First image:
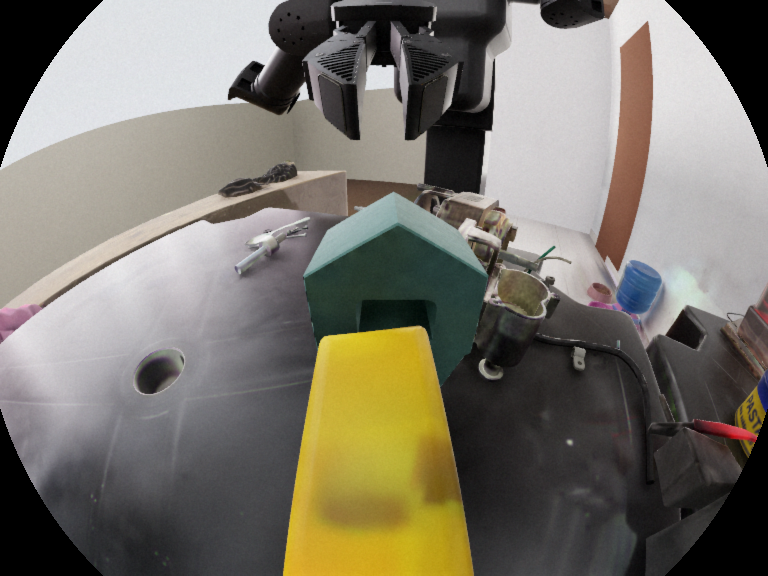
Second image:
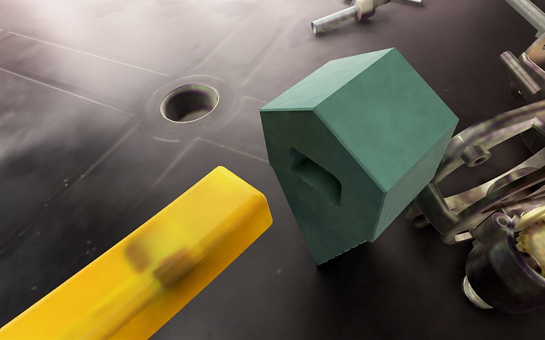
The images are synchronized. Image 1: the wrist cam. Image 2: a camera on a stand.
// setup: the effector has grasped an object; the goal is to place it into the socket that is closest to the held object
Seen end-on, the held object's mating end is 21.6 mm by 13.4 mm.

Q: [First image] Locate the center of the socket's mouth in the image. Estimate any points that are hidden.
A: (396, 320)

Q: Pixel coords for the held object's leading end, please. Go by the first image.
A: (376, 349)

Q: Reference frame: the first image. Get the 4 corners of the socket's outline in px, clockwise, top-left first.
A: (354, 299), (438, 299), (432, 339), (357, 339)

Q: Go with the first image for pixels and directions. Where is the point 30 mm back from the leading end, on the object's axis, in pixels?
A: (371, 499)

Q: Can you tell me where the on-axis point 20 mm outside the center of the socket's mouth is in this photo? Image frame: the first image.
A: (398, 373)

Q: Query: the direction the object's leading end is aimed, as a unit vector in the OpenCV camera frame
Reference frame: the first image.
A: [0.00, -0.51, 0.86]

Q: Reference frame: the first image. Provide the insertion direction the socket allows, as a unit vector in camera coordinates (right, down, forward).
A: [0.00, -0.52, 0.85]

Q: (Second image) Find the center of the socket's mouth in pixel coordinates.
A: (314, 175)

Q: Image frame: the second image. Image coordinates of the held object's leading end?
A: (248, 190)

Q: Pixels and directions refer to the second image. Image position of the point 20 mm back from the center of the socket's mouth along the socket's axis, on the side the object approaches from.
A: (270, 213)

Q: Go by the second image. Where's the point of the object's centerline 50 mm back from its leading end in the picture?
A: (87, 317)

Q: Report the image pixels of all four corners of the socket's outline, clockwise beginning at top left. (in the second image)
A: (288, 143), (342, 181), (339, 207), (291, 171)

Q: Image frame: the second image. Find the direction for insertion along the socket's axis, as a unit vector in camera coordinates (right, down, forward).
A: [0.73, -0.58, 0.36]

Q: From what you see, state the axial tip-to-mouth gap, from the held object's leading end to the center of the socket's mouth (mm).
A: 22.6 mm

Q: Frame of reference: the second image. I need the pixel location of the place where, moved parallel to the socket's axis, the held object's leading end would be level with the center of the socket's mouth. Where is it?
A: (302, 147)

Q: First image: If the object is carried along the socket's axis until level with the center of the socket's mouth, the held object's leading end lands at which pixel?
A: (378, 290)

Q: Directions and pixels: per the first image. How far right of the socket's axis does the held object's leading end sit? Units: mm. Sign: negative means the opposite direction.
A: -4.7

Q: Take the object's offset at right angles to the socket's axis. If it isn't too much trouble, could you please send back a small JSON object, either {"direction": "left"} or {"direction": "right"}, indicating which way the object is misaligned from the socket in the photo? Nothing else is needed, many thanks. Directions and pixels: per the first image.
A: {"direction": "left"}

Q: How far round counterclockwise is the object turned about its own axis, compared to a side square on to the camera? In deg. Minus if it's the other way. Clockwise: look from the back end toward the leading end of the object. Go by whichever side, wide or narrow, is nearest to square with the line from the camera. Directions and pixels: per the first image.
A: 9

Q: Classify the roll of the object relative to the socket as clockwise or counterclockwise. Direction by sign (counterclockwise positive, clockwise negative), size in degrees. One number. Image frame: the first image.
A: 6

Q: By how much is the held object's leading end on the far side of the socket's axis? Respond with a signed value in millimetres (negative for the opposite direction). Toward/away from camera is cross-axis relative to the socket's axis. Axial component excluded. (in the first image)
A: -10.4

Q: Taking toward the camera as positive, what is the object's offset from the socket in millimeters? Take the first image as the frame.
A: 10.4 mm

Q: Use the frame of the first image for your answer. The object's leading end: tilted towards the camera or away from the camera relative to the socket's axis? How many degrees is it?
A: Away, 1 deg
